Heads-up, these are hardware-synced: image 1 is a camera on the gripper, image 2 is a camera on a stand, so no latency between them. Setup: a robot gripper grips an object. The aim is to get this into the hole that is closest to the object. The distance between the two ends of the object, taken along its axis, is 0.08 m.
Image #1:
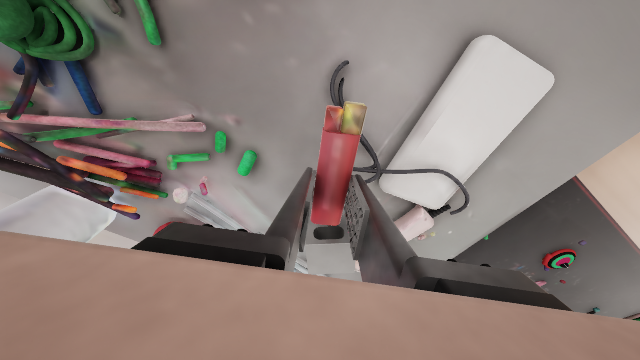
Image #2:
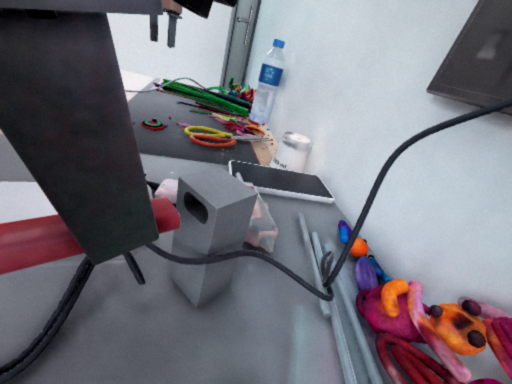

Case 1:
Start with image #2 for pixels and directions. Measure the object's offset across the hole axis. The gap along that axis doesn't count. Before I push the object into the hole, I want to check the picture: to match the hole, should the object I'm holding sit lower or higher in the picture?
lower
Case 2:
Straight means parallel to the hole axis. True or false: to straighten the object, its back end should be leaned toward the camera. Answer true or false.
true
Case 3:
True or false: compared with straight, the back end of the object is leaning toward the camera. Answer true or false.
false
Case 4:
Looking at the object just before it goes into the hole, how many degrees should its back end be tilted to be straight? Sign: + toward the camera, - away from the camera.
+6°
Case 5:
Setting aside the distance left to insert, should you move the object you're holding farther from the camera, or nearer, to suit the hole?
Farther
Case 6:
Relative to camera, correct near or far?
Far
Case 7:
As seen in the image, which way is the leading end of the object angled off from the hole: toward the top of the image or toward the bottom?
bottom
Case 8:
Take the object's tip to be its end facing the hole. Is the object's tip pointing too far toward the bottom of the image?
Yes
